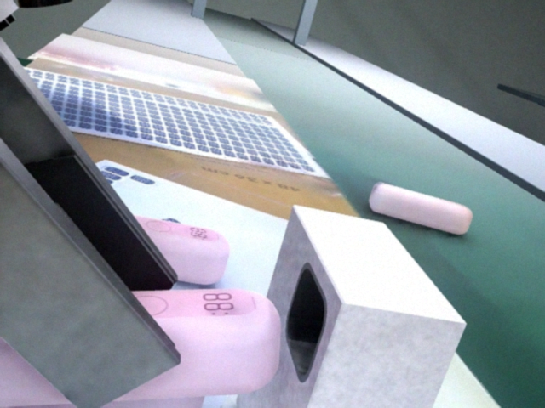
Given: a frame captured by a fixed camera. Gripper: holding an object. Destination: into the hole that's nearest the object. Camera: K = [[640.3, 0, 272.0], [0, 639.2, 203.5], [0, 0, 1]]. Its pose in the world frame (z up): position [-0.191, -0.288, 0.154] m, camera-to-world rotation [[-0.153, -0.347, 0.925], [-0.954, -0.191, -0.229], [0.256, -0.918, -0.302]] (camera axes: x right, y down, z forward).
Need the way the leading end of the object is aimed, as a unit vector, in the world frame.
[0.00, -0.98, 0.21]
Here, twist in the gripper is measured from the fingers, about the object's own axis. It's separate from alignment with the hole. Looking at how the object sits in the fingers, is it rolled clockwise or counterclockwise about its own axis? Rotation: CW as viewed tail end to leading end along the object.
Counterclockwise
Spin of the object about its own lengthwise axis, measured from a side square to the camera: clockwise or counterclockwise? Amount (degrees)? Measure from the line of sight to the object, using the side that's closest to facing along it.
30° clockwise
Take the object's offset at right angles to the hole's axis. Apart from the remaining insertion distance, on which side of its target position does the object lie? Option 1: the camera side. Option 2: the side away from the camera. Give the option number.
2
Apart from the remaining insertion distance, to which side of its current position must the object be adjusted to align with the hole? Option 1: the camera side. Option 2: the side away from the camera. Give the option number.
1
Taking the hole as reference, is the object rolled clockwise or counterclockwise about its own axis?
Counterclockwise
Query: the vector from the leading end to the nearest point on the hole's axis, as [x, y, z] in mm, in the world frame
[-0.8, 0.0, 7.7]
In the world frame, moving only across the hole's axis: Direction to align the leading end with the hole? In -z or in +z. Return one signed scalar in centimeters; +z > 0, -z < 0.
0.8
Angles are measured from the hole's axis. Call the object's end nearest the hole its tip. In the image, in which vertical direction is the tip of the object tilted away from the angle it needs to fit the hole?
Up
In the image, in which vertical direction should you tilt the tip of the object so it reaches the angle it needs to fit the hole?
Down
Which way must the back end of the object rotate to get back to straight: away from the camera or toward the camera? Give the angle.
Toward the camera, 6°
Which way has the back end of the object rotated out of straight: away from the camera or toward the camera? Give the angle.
Away from the camera, 6°
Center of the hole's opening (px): [304, 319]
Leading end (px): [278, 337]
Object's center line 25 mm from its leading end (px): [195, 340]
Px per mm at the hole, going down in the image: 3.4
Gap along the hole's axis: 0.6 cm
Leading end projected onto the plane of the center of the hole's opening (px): [297, 340]
